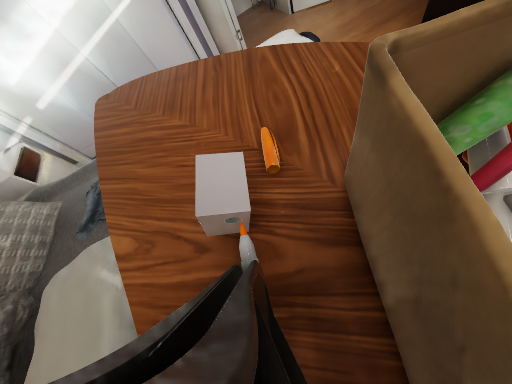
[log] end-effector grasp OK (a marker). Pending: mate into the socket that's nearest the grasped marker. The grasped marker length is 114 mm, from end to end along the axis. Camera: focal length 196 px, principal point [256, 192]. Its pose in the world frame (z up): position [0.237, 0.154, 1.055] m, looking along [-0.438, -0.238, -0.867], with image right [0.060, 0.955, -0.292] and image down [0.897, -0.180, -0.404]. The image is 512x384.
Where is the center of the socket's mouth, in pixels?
[233, 220]

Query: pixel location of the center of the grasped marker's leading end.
[241, 221]

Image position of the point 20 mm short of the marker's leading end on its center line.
[247, 251]

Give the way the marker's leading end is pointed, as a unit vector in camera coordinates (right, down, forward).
[-0.22, -0.95, 0.22]

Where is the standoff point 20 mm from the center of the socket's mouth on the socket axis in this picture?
[235, 248]

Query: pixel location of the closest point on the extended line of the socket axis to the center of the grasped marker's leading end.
[233, 224]

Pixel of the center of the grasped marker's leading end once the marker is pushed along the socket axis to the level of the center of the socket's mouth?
[240, 217]

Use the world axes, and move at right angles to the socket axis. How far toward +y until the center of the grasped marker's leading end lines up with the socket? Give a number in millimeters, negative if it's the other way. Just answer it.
-6

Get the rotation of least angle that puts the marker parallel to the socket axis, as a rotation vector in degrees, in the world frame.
[1, -15, -1]

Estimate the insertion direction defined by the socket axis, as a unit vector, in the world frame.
[-1.00, -0.08, 0.00]

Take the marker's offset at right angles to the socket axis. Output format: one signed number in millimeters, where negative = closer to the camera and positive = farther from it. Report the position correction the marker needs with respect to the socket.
4

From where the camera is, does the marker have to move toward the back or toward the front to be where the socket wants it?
back

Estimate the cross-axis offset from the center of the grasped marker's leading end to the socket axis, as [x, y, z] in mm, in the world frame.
[0.5, -6.4, -1.7]

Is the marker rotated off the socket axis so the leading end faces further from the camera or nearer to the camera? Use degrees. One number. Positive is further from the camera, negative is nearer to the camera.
-14

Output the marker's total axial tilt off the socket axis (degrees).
15°
